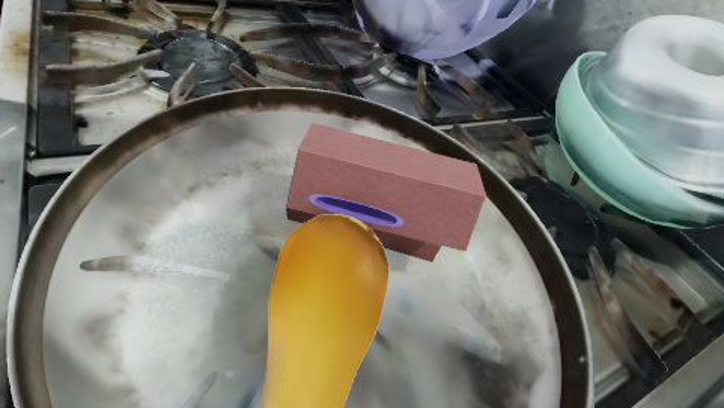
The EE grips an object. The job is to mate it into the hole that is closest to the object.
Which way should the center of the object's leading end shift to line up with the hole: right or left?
right

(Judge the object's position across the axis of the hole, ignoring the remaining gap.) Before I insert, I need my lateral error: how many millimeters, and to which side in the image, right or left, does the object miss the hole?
4.1 mm, left

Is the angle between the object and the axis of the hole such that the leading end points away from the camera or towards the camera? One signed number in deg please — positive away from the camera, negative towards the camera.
-3.8

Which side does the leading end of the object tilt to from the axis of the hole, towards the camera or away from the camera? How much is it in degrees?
towards, 3.8°

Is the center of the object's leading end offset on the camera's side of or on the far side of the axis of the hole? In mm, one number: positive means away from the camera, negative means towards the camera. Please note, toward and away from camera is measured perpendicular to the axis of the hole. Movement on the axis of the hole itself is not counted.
-2.0

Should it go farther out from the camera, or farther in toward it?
Farther out from the camera, 2.0 mm.
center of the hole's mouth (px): [356, 210]
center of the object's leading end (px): [346, 217]
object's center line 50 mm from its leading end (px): [326, 300]
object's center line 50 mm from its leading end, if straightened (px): [328, 293]
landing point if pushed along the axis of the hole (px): [348, 205]
